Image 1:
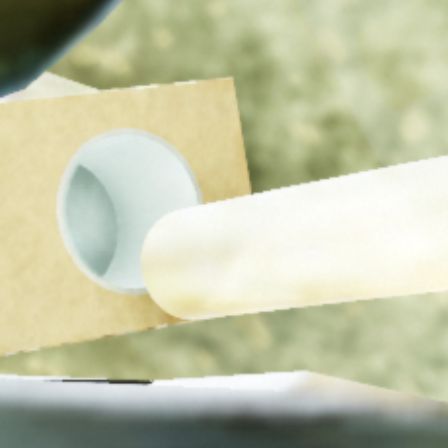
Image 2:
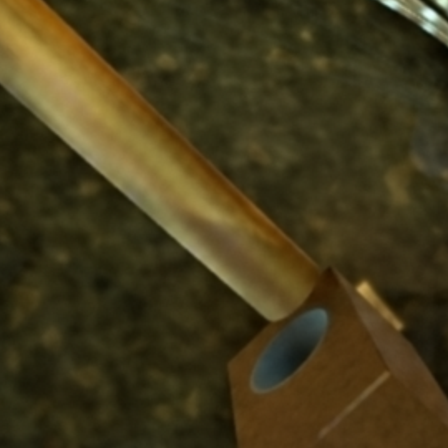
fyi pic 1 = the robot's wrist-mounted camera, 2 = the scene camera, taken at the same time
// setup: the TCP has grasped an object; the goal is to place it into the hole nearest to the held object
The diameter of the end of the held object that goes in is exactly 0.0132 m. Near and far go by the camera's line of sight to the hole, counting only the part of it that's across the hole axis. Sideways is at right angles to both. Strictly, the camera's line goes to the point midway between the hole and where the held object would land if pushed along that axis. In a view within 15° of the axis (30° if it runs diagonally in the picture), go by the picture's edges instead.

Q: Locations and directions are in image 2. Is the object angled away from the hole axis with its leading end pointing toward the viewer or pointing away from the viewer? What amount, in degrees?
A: away, 1°
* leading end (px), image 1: (183, 265)
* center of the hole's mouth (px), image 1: (132, 211)
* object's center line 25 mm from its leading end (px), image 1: (297, 246)
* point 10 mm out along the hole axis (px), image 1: (174, 202)
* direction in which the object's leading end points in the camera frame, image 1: [-0.52, 0.09, 0.85]
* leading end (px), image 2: (297, 297)
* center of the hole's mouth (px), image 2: (289, 348)
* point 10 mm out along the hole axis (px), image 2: (248, 313)
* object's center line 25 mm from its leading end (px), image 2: (190, 199)
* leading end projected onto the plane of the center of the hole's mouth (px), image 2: (316, 315)
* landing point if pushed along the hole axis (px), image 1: (162, 268)

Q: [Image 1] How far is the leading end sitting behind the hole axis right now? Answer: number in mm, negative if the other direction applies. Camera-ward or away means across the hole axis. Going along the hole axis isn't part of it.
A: 2.7
